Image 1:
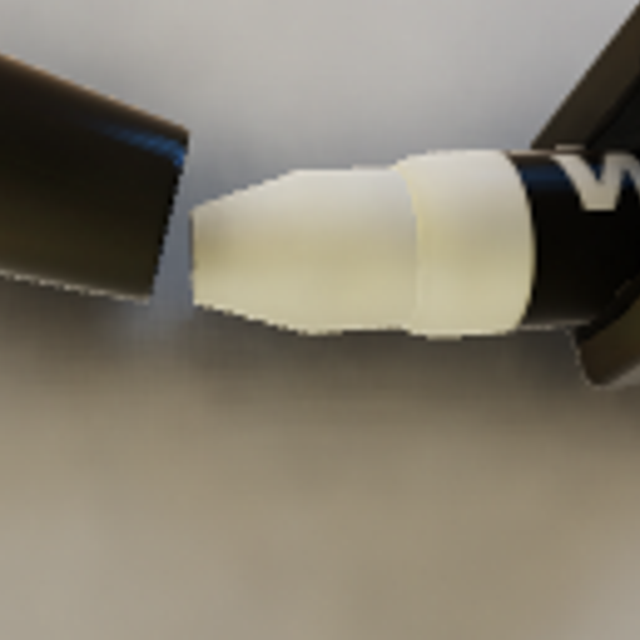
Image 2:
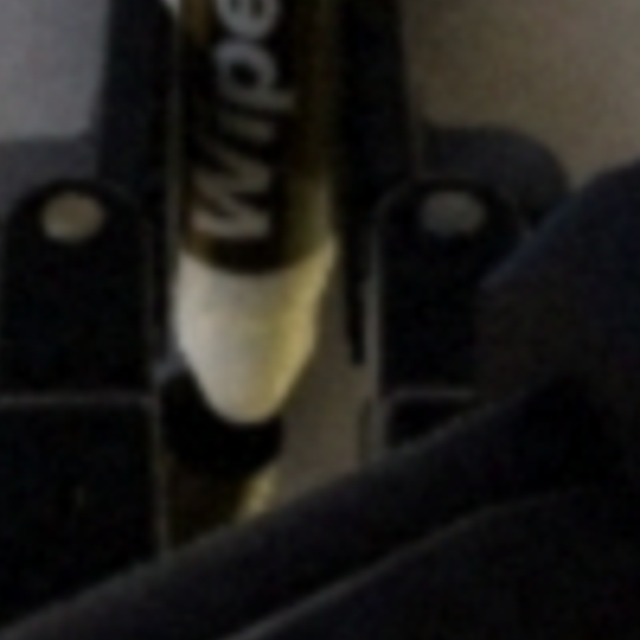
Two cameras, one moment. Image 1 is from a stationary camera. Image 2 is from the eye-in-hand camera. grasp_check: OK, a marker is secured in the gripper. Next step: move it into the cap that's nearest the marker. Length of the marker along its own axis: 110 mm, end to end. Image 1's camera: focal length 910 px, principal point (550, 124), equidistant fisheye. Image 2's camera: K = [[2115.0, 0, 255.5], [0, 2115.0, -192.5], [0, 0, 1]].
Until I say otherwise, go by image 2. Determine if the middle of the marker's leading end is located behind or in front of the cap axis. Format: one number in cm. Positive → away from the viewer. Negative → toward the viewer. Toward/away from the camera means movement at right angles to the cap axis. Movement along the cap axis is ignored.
0.3
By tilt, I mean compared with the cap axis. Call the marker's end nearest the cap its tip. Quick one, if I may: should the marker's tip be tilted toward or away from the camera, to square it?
Toward
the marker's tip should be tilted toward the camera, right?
yes
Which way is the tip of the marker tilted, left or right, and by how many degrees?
Right, 13 degrees
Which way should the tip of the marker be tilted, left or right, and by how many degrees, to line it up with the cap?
Left, 13 degrees
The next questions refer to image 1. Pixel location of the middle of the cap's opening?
(165, 214)
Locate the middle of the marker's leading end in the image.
(192, 255)
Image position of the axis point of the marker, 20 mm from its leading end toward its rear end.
(410, 247)
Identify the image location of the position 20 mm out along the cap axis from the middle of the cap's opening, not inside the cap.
(384, 272)
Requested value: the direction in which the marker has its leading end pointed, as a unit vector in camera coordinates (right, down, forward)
[-0.90, 0.00, -0.43]
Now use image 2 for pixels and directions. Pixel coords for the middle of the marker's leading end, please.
(244, 391)
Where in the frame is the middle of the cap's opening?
(218, 423)
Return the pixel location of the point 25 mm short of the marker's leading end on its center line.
(249, 233)
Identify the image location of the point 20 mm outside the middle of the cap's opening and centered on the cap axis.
(274, 292)
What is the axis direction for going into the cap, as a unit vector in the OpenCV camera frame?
[-0.29, 0.82, 0.49]
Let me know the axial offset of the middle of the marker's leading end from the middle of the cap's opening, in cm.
0.3
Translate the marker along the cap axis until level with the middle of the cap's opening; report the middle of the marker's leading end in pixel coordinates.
(236, 411)
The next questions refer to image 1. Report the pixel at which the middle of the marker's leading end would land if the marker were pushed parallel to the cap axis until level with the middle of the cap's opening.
(158, 246)
